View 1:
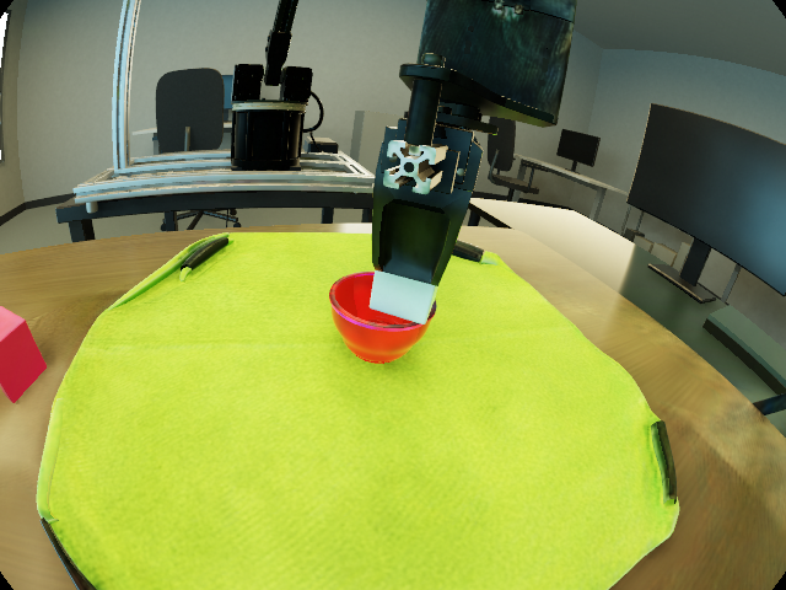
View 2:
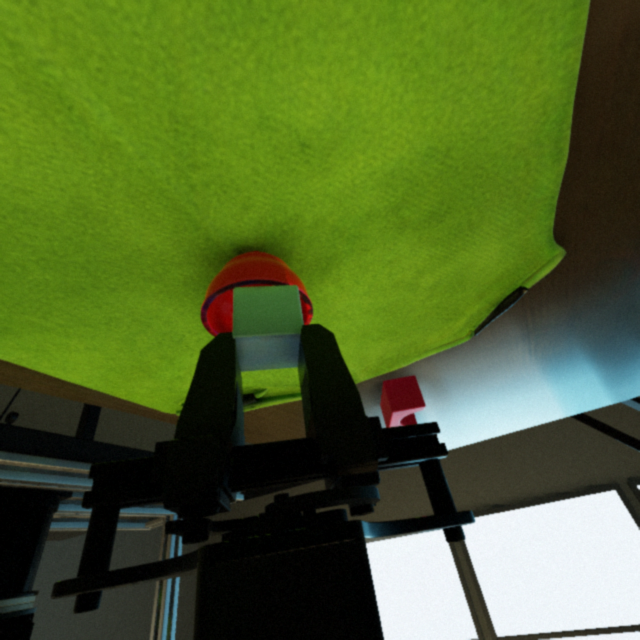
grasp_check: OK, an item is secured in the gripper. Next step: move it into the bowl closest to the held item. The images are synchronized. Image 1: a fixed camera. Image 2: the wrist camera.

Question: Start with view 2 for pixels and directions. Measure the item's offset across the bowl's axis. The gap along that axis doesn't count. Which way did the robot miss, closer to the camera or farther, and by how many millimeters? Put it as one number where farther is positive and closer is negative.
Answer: -10.0 mm
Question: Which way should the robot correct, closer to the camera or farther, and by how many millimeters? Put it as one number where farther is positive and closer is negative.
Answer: +10.0 mm
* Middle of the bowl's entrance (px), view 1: (383,295)
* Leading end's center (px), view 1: (403,303)
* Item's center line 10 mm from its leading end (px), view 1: (408,282)
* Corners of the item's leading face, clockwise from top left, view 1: (386,283), (435,298), (424,326), (368,309)
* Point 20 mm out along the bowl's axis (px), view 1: (390,253)
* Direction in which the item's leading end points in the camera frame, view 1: [-0.17, 0.85, 0.50]
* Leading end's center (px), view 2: (266,305)
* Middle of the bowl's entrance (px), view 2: (258,318)
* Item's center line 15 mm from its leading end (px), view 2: (268,335)
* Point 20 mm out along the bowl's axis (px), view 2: (260,358)
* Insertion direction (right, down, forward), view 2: [-0.15, -0.80, 0.58]
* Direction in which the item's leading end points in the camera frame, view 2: [-0.15, -0.78, 0.60]
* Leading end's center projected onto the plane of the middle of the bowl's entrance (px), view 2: (266,303)
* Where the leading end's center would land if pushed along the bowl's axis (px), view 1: (403,305)
